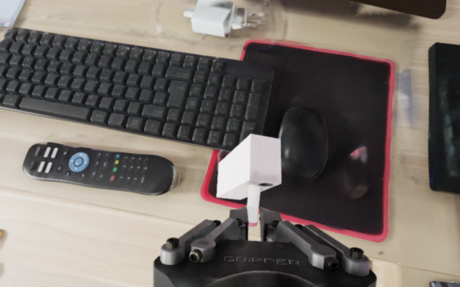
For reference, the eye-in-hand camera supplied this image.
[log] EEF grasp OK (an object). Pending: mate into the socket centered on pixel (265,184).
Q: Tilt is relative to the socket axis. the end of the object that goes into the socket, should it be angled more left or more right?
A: left
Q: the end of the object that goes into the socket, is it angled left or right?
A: right
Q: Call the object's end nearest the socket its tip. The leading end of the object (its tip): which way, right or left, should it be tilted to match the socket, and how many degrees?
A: Left, 5°
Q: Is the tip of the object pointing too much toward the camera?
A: Yes
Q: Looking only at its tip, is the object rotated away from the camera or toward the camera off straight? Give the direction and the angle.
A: Toward the camera, 15°
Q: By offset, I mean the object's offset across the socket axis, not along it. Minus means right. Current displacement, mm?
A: 9.1 mm
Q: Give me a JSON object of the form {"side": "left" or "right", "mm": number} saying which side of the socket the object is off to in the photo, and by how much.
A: {"side": "left", "mm": 9.1}
